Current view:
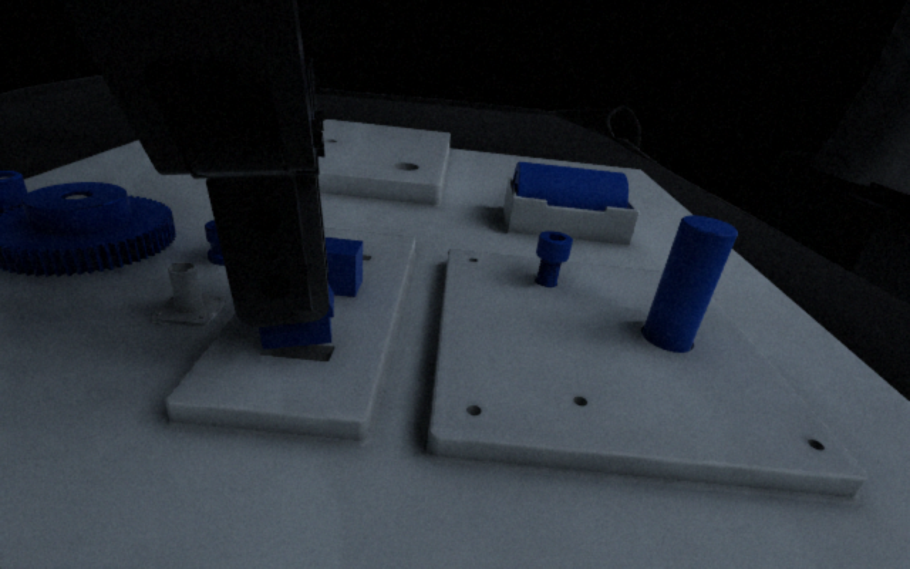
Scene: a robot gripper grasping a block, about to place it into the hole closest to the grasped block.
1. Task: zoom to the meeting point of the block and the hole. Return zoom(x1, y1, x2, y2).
zoom(210, 250, 360, 400)
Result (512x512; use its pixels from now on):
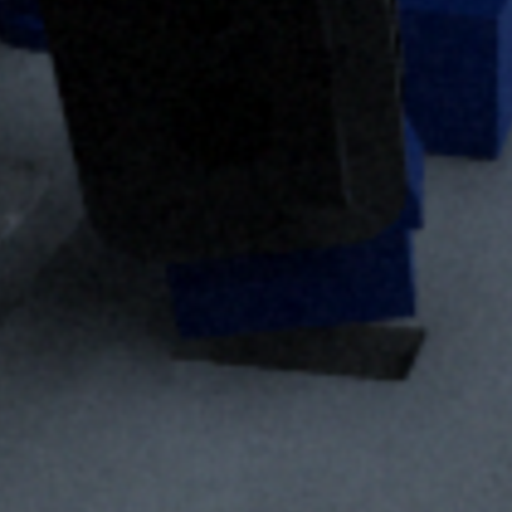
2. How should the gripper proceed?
Tilt the block's tail end 4° to the right, pivoting on its leading end. Turn it 13° clockwise, as seen from its tail end. Then slide it straight in.
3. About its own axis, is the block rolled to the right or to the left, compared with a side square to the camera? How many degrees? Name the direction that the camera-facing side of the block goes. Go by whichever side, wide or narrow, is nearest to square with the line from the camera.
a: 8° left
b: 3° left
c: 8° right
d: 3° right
a
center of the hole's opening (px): (300, 342)
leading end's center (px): (301, 304)
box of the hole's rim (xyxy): [168, 306, 425, 380]
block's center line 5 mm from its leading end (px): (294, 254)
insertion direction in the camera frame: [-0.10, 0.87, 0.48]
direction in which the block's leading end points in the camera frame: [-0.04, 0.87, 0.49]
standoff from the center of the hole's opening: 3.9 mm
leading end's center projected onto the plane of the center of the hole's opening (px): (304, 342)
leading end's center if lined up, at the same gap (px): (297, 304)
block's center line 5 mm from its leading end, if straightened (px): (298, 254)
